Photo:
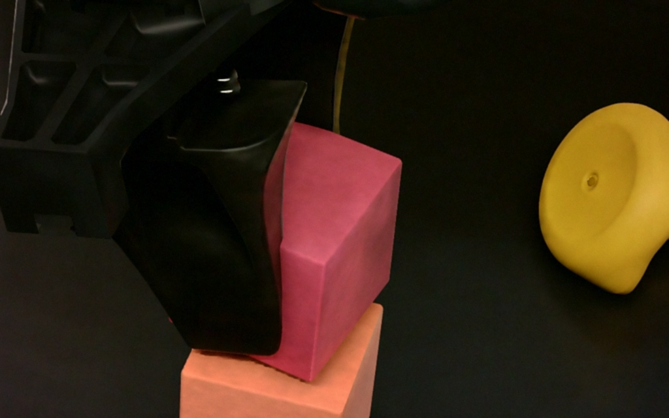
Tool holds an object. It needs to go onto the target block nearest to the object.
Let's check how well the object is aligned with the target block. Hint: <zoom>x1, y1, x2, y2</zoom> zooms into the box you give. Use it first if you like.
<zoom>80, 78, 420, 418</zoom>
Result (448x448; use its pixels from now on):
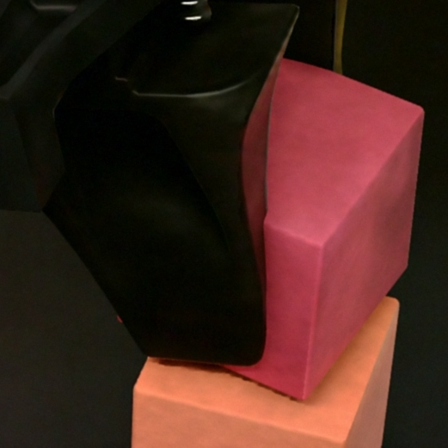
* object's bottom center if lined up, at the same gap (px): (270, 330)
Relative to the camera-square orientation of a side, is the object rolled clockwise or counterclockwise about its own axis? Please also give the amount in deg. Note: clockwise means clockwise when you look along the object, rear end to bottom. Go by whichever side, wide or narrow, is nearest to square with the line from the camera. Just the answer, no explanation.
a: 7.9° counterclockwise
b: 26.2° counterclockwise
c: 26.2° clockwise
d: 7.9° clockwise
c
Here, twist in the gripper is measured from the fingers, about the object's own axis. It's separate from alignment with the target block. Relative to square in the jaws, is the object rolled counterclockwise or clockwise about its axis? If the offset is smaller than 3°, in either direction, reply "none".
clockwise
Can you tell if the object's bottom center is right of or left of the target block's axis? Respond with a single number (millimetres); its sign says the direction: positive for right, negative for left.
-1.5
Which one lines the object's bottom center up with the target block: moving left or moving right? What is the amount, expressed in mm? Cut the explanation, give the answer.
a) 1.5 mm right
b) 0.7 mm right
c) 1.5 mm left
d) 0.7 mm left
a
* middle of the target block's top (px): (269, 341)
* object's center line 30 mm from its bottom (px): (273, 157)
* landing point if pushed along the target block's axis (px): (263, 305)
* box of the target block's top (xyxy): [130, 246, 402, 443]
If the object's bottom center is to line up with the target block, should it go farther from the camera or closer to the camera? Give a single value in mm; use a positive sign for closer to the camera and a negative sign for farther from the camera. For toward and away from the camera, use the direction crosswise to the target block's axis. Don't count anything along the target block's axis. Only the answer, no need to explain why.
8.2
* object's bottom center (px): (264, 294)
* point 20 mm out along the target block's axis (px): (277, 251)
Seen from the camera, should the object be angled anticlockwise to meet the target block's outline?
Yes
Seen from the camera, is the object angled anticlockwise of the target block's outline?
No
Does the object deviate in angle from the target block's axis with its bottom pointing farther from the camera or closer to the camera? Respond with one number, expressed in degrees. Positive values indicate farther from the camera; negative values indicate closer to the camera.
0.4
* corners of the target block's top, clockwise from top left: (196, 246), (402, 296), (347, 443), (130, 389)
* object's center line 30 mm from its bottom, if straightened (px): (275, 156)
